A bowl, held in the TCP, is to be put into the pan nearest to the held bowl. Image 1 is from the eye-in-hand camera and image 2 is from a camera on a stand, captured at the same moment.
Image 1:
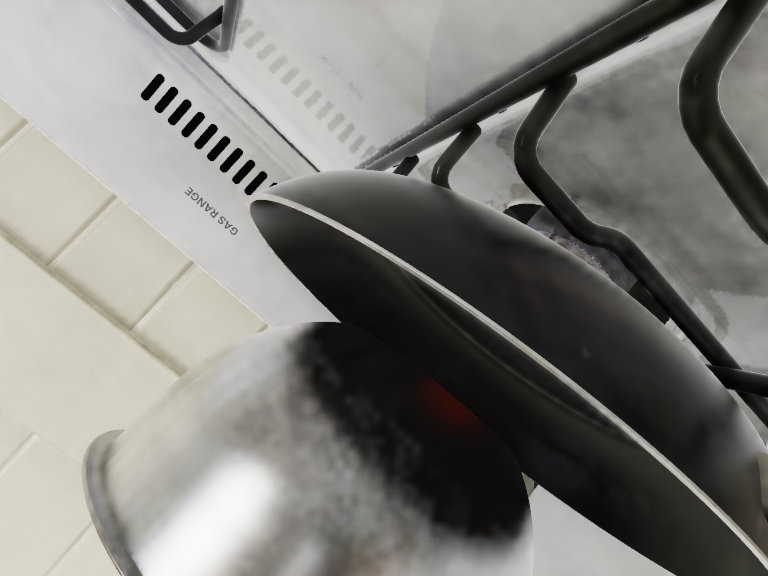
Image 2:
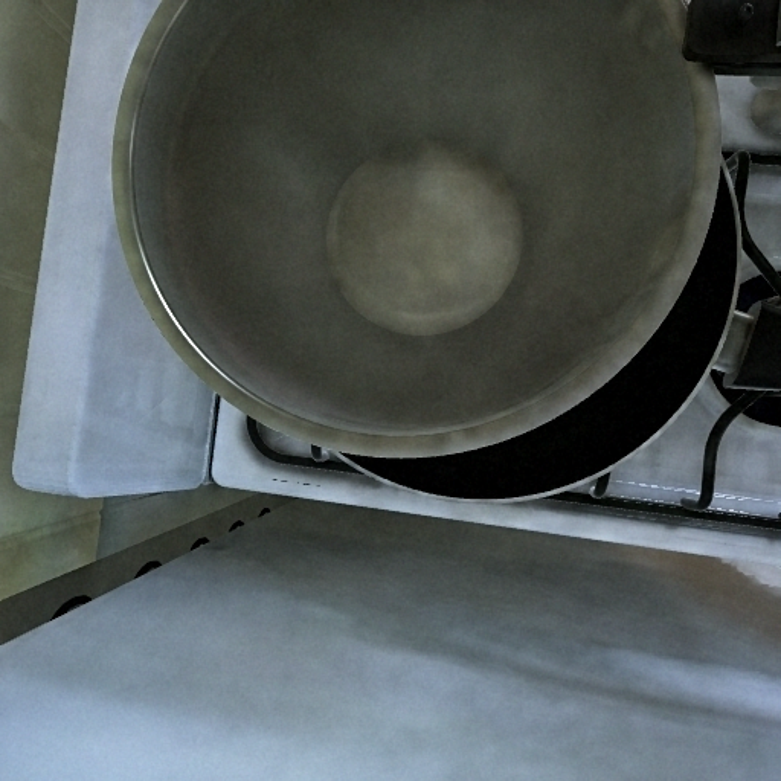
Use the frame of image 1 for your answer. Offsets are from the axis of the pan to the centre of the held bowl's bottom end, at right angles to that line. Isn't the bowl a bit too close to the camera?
No

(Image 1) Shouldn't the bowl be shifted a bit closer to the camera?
Yes

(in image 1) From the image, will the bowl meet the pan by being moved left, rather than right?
No
